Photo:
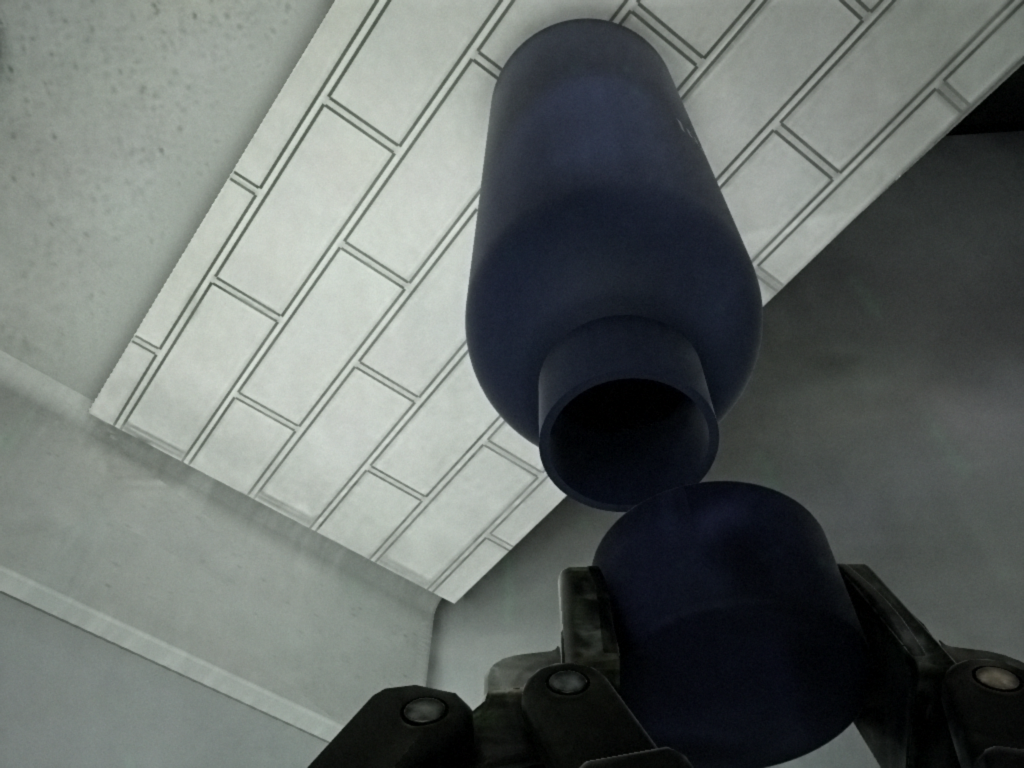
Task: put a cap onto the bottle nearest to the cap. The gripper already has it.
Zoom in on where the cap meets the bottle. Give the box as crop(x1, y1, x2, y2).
crop(410, 160, 970, 720)
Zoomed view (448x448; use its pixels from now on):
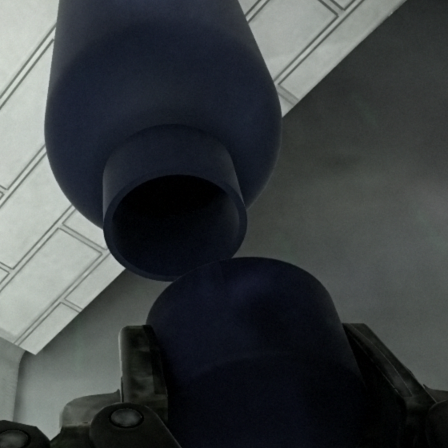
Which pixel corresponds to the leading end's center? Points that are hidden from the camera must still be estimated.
(238, 326)
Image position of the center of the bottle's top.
(174, 228)
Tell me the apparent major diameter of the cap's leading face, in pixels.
191 px
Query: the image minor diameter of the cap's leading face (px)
133 px
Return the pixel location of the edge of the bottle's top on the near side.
(163, 168)
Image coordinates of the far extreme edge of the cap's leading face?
(247, 387)
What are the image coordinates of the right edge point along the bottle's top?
(247, 215)
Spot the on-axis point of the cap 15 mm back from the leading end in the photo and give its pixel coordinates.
(250, 378)
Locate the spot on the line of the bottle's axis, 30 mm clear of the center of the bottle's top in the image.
(186, 311)
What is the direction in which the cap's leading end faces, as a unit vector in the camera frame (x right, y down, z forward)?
[0.01, -0.56, 0.83]
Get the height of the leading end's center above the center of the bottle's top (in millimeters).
29 mm
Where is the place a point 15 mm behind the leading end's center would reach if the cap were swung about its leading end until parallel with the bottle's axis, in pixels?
(249, 378)
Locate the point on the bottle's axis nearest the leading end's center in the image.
(186, 308)
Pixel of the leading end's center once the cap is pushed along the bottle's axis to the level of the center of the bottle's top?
(220, 244)
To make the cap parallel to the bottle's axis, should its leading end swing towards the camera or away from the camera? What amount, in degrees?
0°
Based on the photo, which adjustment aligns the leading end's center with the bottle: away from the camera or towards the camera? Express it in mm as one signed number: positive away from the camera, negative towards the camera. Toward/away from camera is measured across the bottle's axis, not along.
-8
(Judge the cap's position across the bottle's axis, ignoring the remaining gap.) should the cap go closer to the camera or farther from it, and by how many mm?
closer to the camera, 8 mm
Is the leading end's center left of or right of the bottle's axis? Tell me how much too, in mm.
Right, 11 mm
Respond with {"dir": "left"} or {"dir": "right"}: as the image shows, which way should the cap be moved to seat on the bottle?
{"dir": "left"}
